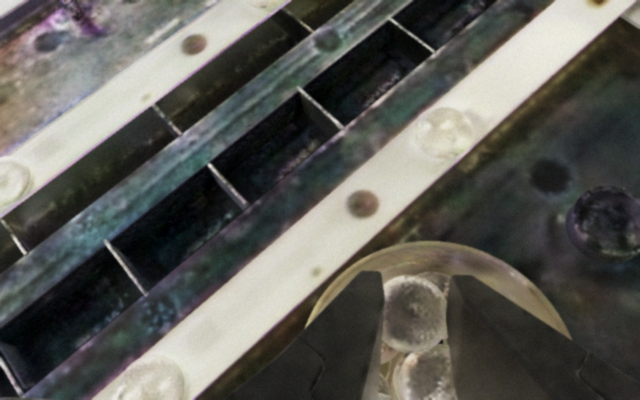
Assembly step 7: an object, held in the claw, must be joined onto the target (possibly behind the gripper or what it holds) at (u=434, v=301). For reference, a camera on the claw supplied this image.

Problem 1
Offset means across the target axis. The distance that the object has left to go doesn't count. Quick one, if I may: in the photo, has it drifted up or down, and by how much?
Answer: Down, 4.6 mm
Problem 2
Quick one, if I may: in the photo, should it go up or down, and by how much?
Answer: Up, 4.6 mm
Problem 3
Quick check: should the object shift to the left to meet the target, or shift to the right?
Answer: It should shift to the right.
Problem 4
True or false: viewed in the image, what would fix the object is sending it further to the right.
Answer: True
